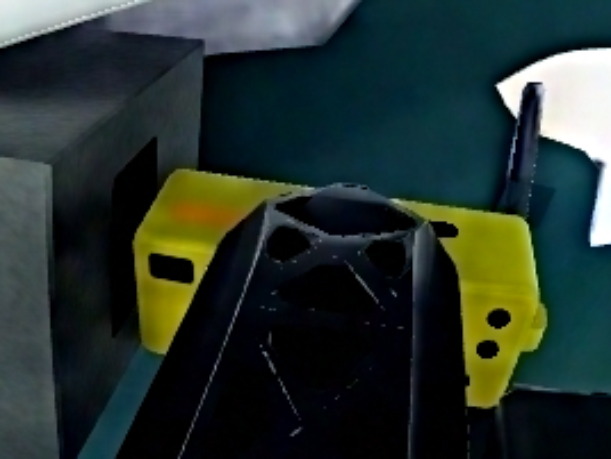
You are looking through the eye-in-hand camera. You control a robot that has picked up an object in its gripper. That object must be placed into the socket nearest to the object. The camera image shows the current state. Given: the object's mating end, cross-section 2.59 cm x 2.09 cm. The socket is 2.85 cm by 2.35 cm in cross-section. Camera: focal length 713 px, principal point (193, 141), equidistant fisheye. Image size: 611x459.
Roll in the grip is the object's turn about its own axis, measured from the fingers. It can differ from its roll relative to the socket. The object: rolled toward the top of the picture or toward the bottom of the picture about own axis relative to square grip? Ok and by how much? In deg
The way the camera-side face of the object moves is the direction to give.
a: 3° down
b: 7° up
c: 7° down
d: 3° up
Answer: c
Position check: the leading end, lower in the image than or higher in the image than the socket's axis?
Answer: lower
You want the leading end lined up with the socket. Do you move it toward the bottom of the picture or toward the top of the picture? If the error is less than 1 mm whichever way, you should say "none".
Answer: up
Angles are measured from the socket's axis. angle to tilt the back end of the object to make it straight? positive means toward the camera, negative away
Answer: -2°
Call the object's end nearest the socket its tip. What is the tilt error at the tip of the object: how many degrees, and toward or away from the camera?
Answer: 2° away from the camera
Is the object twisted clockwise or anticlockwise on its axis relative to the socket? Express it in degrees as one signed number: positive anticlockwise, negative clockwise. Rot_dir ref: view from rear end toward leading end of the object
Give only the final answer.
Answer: 11
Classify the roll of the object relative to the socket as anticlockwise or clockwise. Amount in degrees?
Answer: anticlockwise, 11°
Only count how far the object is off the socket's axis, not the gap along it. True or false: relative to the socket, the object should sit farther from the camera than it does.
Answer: False
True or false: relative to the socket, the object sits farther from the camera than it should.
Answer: True
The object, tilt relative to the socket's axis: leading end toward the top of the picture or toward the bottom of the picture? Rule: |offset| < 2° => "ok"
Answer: ok
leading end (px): (154, 259)
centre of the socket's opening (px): (135, 234)
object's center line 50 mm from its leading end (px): (453, 306)
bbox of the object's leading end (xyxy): [128, 165, 174, 351]
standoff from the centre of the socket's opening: 3.2 mm
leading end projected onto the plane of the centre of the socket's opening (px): (136, 255)
